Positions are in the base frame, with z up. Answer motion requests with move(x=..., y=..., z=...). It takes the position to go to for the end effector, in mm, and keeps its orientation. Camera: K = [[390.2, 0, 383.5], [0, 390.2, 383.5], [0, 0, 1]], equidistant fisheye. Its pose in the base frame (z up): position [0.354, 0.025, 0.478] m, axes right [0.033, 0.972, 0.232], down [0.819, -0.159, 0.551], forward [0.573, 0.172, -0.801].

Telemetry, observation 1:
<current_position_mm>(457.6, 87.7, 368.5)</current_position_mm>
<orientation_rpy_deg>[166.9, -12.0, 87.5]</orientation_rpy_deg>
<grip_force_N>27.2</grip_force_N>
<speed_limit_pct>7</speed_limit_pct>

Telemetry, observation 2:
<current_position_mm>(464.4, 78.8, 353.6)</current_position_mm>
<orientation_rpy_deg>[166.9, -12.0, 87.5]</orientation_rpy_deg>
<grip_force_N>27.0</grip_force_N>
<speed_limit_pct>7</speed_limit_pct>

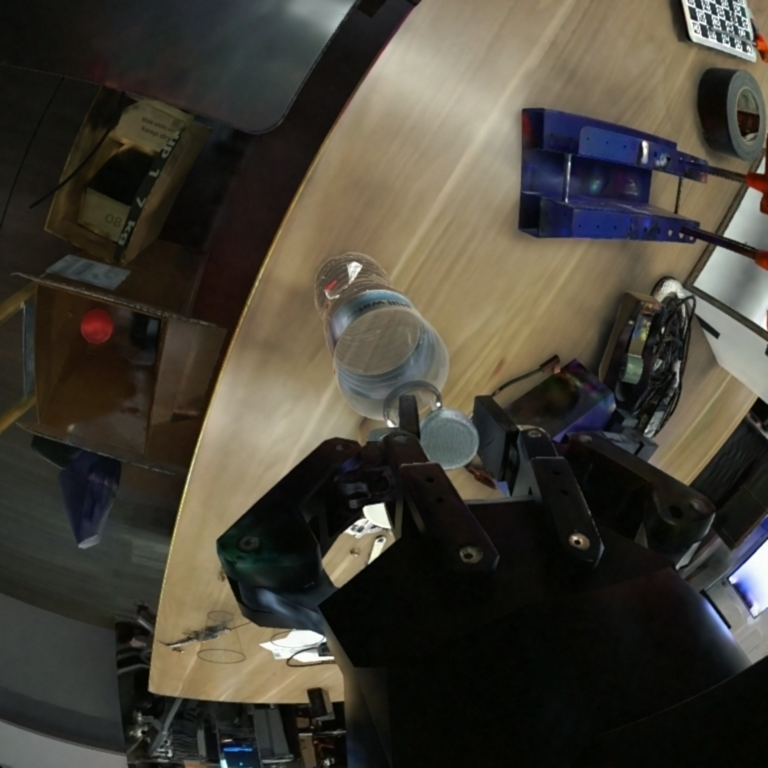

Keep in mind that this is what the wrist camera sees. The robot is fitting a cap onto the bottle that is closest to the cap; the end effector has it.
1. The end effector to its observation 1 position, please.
move(x=457.6, y=87.7, z=368.5)
